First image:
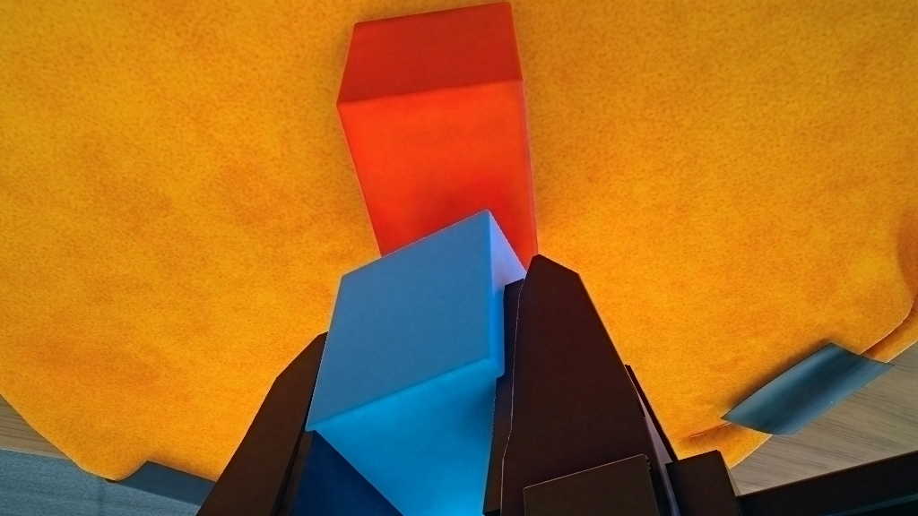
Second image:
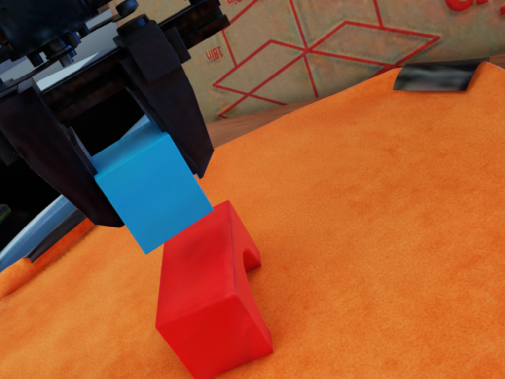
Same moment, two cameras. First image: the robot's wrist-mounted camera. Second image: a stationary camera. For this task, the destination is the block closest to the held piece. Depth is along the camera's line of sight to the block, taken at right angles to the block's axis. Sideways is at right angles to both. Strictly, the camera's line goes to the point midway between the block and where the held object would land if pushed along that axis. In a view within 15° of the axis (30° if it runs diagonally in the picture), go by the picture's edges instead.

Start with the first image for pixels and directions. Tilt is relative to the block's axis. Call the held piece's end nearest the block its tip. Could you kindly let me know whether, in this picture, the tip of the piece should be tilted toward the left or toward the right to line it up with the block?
The tip should be tilted toward the left.

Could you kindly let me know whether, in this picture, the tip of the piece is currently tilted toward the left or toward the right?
The tip is tilted toward the right.

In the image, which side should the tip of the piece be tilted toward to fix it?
Left

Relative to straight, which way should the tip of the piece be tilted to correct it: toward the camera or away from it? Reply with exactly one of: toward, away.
toward

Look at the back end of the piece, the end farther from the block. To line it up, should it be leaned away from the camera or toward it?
Away

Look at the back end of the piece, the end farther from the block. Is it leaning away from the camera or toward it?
Toward it

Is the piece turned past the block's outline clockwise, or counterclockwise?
counterclockwise
